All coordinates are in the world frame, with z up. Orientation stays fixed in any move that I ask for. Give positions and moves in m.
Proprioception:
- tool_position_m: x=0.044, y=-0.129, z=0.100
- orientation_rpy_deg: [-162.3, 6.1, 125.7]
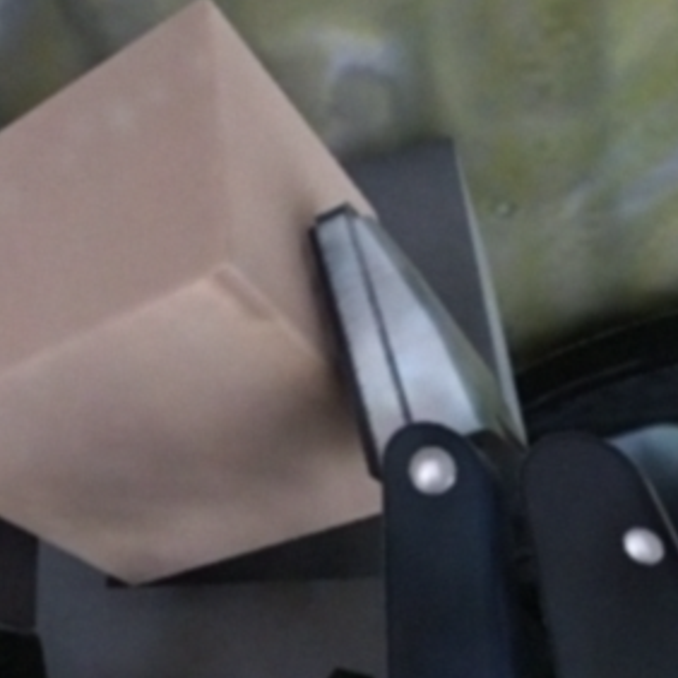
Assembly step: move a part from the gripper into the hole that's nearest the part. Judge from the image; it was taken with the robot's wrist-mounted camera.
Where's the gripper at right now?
x=0.044, y=-0.129, z=0.100
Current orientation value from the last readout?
[-162.3, 6.1, 125.7]
